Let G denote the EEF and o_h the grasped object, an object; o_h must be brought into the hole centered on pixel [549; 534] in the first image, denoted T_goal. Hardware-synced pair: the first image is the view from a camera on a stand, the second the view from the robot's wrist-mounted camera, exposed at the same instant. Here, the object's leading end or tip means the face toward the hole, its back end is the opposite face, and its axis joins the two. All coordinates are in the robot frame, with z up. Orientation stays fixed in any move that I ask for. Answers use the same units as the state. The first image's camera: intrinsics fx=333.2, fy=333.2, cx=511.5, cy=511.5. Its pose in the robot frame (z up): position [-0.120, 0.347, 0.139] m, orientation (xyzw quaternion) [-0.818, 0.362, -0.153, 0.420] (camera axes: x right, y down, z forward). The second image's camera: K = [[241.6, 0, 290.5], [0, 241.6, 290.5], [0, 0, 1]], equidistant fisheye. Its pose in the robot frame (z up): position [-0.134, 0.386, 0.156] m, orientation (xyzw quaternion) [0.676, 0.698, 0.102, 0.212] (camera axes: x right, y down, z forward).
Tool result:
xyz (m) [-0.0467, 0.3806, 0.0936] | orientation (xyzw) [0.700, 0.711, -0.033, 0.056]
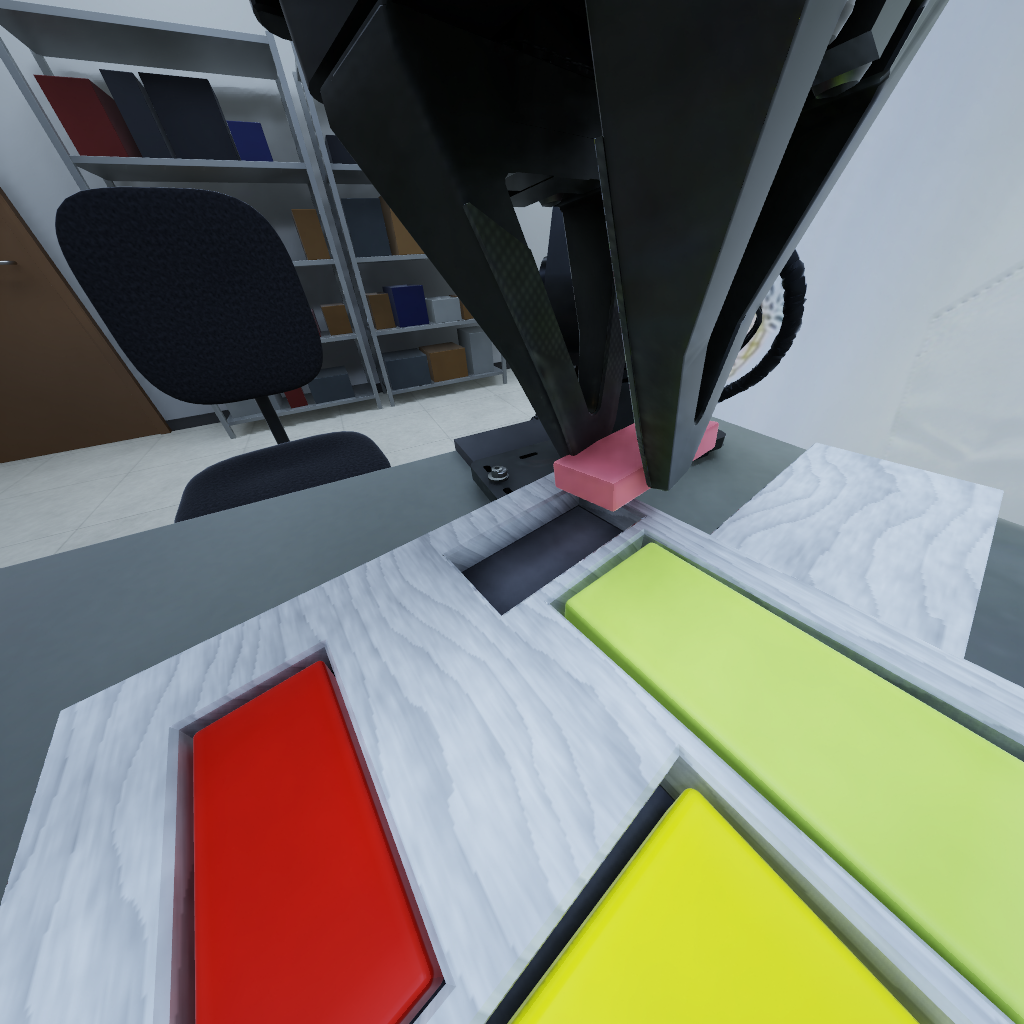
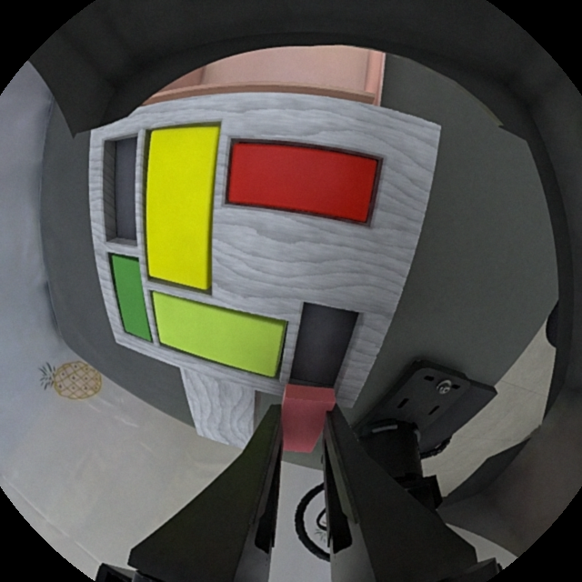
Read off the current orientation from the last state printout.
[0.700, 0.711, -0.033, 0.056]

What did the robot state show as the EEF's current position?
[-0.0467, 0.3806, 0.0936]

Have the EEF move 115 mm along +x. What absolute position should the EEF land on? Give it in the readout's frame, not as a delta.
[0.0683, 0.3806, 0.0936]
